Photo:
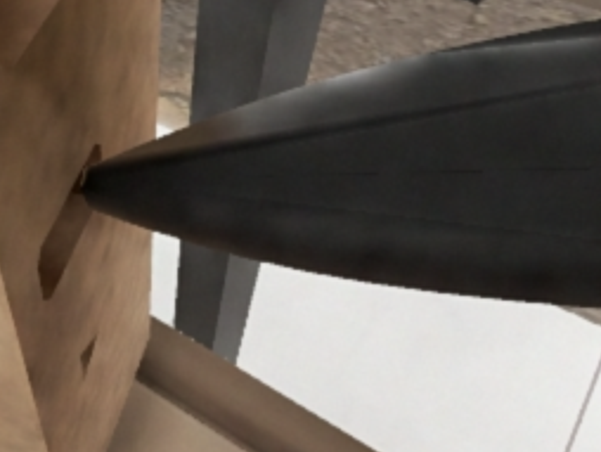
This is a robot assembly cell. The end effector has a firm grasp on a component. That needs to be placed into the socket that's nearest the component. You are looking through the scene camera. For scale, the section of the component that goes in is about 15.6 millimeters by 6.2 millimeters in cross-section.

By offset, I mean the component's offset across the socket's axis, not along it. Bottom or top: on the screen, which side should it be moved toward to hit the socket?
bottom
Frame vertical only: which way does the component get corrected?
Toward the bottom
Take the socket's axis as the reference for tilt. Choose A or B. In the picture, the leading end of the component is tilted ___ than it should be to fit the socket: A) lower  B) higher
A
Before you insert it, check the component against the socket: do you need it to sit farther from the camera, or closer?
Farther
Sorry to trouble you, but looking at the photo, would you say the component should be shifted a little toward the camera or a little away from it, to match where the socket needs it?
away
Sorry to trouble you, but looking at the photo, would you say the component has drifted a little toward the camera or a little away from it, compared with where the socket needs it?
toward
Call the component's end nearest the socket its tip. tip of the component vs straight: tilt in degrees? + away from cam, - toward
+2.6°
